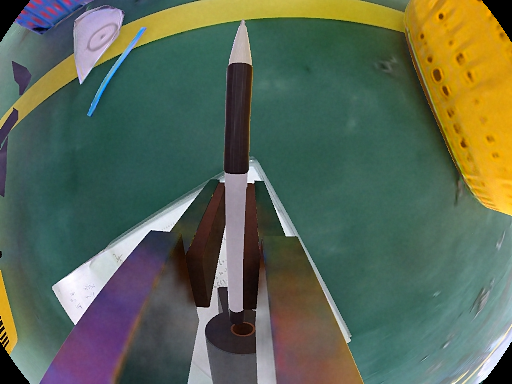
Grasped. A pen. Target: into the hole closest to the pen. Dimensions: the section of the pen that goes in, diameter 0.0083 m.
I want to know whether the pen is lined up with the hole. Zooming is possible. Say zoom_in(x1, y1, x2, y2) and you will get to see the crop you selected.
zoom_in(200, 260, 300, 360)
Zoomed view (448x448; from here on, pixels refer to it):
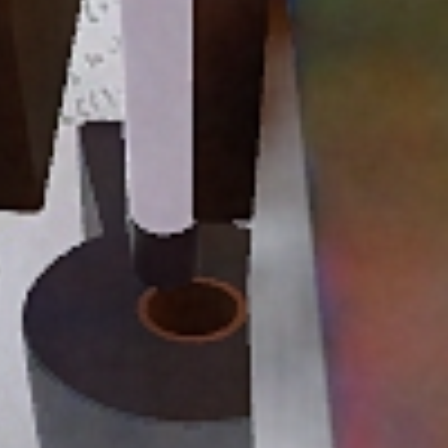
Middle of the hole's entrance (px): (192, 308)
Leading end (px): (166, 268)
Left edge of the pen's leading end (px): (132, 268)
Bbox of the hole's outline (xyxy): [146, 281, 238, 336]
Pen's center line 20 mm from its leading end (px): (163, 161)
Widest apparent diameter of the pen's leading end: 67 px
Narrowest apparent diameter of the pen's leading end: 50 px
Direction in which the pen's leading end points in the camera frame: [-0.04, 0.96, 0.29]
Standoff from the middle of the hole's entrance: 7.0 mm
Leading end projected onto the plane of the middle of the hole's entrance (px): (167, 310)
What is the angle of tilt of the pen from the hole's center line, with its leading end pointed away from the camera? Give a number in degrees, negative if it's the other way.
16
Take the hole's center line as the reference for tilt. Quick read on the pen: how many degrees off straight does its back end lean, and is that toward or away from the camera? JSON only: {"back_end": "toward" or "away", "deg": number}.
{"back_end": "toward", "deg": 16}
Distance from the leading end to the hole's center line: 3.2 mm
